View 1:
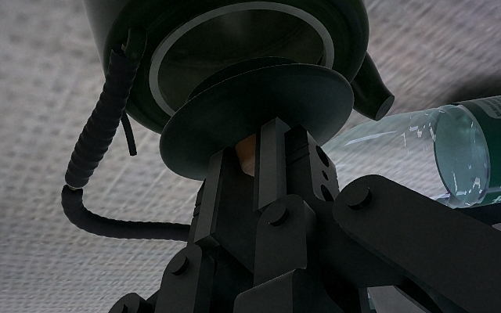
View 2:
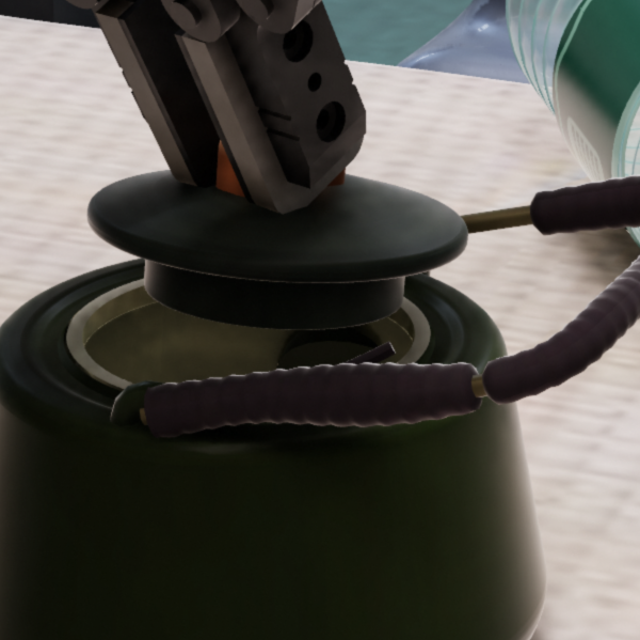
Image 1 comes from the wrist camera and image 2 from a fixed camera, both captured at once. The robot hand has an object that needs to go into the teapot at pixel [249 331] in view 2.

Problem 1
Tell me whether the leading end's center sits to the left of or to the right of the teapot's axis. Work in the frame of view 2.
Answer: Right
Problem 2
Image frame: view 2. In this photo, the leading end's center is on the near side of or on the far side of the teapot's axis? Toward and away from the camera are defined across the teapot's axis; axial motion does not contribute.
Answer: Far side
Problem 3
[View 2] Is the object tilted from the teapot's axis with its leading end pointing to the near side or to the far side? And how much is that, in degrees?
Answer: Near side, 6°
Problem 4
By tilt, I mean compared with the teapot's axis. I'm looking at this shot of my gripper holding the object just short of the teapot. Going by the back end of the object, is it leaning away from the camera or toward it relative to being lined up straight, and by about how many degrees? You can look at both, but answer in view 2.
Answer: Away from the camera, 6°
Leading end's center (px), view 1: (247, 99)
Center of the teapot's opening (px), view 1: (243, 76)
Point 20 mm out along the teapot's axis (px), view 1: (255, 126)
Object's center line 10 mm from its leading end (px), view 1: (256, 125)
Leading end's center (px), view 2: (273, 292)
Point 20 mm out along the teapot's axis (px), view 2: (247, 216)
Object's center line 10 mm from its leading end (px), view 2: (277, 233)
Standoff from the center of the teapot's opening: 6.3 mm
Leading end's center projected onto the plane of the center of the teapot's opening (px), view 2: (274, 328)
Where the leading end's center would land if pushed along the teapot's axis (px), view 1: (244, 84)
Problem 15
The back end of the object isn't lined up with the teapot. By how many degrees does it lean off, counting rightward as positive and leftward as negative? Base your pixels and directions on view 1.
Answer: +5°
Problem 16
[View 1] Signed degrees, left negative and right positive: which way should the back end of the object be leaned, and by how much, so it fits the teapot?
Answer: -5°
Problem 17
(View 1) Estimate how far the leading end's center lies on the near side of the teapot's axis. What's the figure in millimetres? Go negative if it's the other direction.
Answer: -4.1
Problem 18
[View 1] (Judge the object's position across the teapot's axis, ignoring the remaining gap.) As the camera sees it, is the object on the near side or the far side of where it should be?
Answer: the far side
